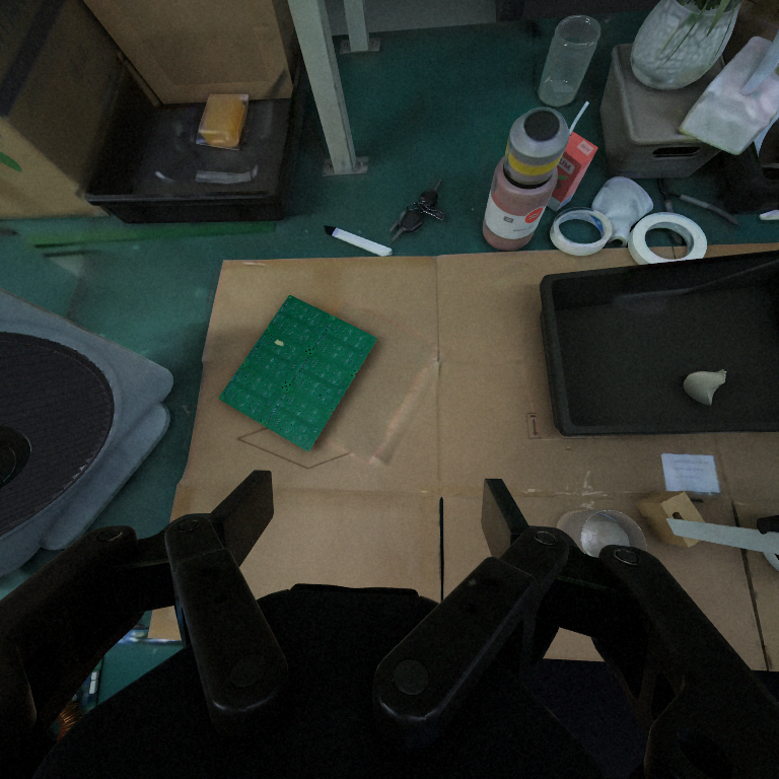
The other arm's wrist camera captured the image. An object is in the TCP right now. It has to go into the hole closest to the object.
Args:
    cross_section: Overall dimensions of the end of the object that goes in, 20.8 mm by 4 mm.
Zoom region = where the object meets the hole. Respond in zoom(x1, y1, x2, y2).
zoom(610, 470, 720, 580)
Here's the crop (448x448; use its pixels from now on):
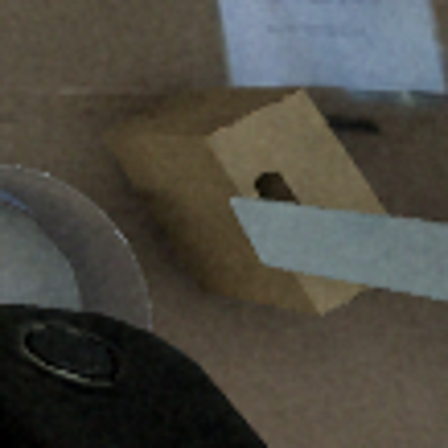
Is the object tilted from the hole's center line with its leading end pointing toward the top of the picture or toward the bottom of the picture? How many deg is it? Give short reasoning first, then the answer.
Leading end at (251, 230)
50 mm back along its center line: (372, 248)
If it were straight, that would be at (376, 247)
The difference has a component of 1.7 px toward the bottom of the picture
At about 3.95 px/mm, that's 1.7 / 3.95 = 0.4 mm
Its tail end leans asin(0.4 / 50) = 0° that way
So: 0°
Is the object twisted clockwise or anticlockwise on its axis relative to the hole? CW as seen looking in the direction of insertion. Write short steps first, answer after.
Across its leading end, its midline runs from (234, 196) to (268, 264)
Matched to the hole, that would run from (230, 198) to (272, 263)
So it's rolled about 7° clockwise
So: Clockwise
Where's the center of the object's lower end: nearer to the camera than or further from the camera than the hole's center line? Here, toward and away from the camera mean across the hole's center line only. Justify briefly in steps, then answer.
Leading end at (251, 230), hole at (289, 215)
Gap along the axis ≈ 1.5 mm
Pushed straight in, it lands at (247, 230)
Its miss has a component of 44.1 px nearer to the camera
Scale that way ≈ 3.56 px/mm
Offset = 44.1 / 3.56 = 12.4 mm
So: Nearer
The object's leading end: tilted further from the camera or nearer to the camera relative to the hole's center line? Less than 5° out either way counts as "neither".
neither
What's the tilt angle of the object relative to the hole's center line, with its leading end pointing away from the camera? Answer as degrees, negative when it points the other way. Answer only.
1
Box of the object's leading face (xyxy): [227, 194, 275, 266]
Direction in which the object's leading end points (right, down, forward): [0.10, 0.27, 0.96]
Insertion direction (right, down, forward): [0.08, 0.27, 0.96]
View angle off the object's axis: 31°
